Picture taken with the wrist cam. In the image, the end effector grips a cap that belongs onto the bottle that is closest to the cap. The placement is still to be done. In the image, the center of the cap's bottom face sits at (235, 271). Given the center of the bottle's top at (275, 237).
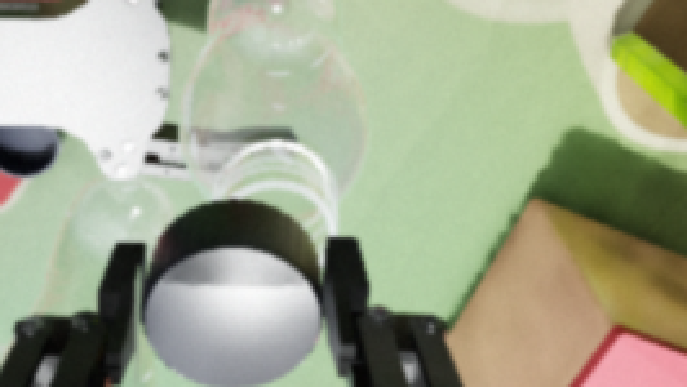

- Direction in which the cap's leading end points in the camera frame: [-0.03, -0.37, 0.93]
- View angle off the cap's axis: 36 degrees
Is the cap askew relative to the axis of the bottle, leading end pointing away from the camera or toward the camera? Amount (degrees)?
1 degree toward
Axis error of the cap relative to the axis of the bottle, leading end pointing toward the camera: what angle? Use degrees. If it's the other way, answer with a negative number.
1
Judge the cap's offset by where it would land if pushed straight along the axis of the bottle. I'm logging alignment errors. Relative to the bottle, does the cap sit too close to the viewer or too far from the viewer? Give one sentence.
It sits too close to the viewer.
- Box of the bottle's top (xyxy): [213, 182, 337, 288]
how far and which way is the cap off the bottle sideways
9.9 mm left
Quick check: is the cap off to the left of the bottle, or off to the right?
It's off to the left.
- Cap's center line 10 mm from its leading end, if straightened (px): (233, 298)
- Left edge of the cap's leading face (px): (150, 270)
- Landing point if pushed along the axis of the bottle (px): (238, 217)
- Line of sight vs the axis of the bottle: 33 degrees
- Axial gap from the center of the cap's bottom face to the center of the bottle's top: 23.9 mm
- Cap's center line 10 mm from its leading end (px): (234, 298)
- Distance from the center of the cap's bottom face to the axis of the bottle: 11.6 mm
